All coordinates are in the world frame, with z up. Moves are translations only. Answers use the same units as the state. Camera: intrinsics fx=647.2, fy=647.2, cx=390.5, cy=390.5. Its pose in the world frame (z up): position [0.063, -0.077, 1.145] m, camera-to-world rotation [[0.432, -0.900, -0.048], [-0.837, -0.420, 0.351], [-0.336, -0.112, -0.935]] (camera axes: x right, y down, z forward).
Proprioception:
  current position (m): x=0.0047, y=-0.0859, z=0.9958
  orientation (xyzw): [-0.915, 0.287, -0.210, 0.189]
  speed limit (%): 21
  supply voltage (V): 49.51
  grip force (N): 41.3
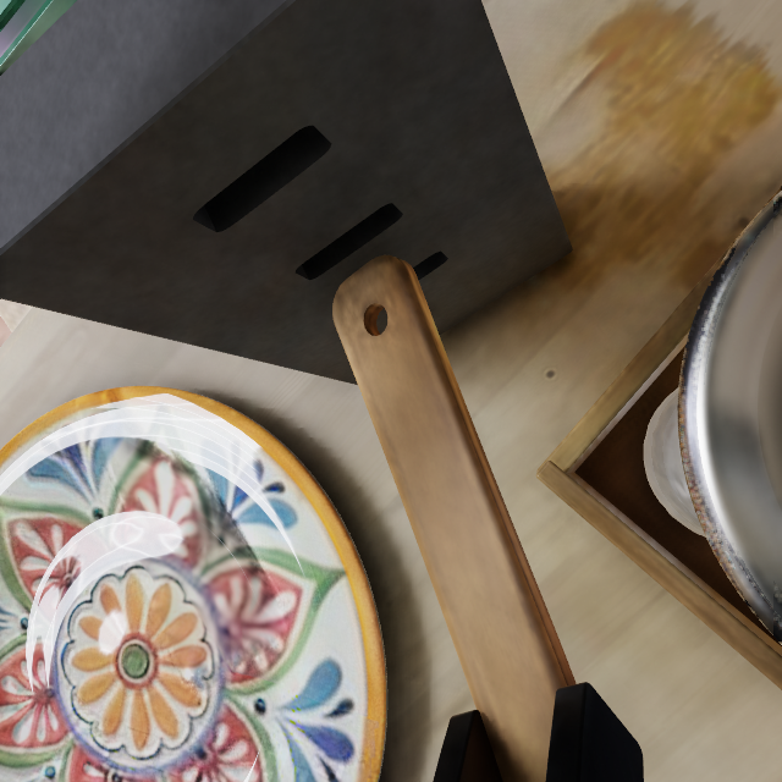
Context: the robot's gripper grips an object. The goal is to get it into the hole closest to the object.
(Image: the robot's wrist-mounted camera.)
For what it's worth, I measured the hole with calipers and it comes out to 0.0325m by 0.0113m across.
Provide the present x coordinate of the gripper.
0.0047
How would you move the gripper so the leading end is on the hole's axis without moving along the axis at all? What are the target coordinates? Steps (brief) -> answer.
Now at x=0.0047, y=-0.0859, z=0.9958
Move by x=0.0003, y=-0.0002, z=0.0007
x: 0.0047 + 0.0003 = 0.0050
y: -0.0859 - 0.0002 = -0.0861
z: 0.9958 + 0.0007 = 0.9965
=> x=0.0050, y=-0.0861, z=0.9965
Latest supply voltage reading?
49.51 V
